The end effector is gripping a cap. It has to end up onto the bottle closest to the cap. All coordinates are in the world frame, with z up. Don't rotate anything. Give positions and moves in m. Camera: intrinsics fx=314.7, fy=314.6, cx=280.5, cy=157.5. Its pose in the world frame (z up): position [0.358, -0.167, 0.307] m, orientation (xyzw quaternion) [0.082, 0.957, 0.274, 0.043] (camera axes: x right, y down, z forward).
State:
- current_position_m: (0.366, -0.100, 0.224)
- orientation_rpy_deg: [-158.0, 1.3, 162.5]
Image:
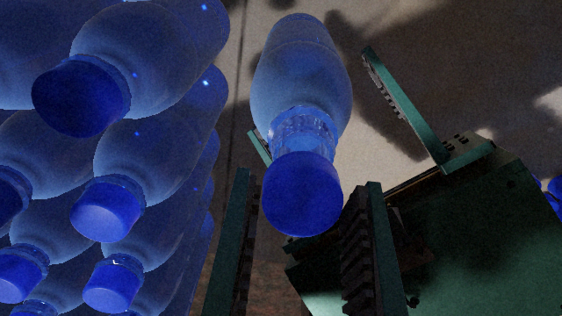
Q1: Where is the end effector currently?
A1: (0.366, -0.100, 0.224)
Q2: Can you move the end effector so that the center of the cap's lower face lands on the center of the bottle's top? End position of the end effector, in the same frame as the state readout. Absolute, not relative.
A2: (0.364, -0.105, 0.213)
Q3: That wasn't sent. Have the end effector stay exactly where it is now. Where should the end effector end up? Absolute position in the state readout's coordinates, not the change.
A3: (0.366, -0.100, 0.224)
